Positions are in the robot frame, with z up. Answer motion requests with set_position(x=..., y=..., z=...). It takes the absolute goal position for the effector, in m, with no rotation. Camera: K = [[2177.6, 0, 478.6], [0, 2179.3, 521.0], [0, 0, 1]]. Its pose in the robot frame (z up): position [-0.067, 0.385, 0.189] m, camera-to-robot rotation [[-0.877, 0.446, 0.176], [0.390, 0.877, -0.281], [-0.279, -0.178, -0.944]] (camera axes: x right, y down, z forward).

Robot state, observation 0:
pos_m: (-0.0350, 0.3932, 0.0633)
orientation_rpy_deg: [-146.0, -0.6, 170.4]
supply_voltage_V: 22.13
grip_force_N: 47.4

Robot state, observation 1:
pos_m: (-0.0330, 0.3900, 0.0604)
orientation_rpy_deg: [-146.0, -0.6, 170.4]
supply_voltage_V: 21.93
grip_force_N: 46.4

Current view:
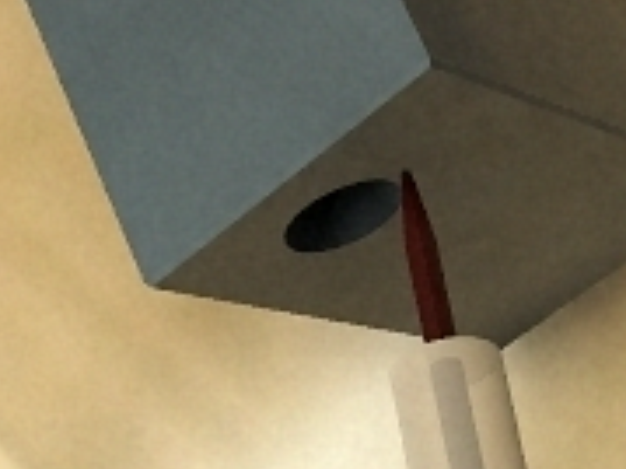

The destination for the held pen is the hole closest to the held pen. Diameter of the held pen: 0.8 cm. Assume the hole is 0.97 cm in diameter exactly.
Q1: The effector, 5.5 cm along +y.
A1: set_position(x=-0.0330, y=0.4450, z=0.0604)
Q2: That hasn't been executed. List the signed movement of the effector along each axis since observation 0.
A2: (0.0020, -0.0032, -0.0029)
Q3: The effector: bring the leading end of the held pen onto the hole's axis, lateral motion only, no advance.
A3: set_position(x=-0.0267, y=0.3901, z=0.0562)
